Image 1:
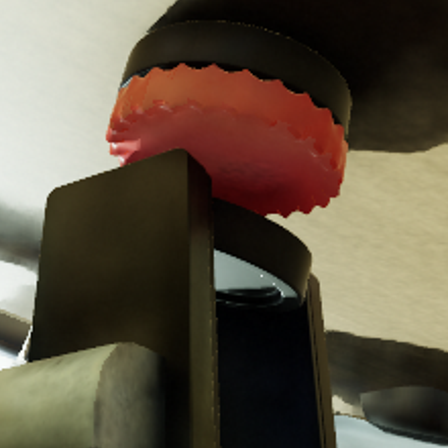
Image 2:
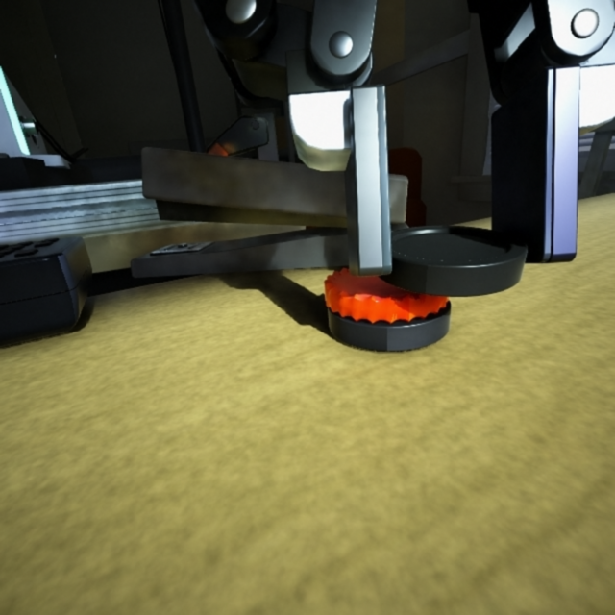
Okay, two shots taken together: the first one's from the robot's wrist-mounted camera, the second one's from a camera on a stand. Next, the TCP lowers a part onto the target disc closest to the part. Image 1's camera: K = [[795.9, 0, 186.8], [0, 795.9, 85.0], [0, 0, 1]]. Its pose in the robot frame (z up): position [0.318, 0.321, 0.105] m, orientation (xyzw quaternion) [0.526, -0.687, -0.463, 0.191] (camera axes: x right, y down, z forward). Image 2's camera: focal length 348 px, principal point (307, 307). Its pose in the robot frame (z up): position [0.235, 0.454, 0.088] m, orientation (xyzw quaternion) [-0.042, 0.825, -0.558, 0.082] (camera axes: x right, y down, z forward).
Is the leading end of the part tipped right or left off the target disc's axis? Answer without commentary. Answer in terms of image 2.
Left
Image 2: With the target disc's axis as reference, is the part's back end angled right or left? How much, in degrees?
2 degrees right
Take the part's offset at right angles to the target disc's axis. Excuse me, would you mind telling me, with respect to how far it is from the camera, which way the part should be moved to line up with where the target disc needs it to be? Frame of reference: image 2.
Farther from the camera
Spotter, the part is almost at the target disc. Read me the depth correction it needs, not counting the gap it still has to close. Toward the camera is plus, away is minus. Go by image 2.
-5.0 mm
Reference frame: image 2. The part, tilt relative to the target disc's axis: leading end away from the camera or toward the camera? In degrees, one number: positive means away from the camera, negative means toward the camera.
4
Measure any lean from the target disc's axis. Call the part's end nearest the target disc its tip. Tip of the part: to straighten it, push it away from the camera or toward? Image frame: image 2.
Toward
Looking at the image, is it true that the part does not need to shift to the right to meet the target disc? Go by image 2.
Yes
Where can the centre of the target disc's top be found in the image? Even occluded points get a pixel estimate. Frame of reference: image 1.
(220, 169)
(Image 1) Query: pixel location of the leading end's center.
(205, 230)
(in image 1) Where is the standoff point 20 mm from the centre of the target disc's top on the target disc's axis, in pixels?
(186, 317)
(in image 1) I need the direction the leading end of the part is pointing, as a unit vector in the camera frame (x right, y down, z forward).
[0.29, -0.85, 0.44]
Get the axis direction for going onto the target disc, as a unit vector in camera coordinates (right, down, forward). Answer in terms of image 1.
[0.23, -0.84, 0.50]
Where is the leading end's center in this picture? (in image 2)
(443, 269)
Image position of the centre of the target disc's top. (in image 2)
(384, 276)
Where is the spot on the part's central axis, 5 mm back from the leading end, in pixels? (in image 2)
(445, 248)
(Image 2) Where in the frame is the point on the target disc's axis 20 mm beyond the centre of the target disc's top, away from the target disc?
(383, 197)
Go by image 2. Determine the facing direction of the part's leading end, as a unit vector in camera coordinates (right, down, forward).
[0.07, 0.89, 0.44]
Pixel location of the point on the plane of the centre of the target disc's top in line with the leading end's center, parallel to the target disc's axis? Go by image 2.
(442, 282)
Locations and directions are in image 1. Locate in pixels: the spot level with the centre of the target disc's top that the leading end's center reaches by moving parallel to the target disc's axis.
(210, 209)
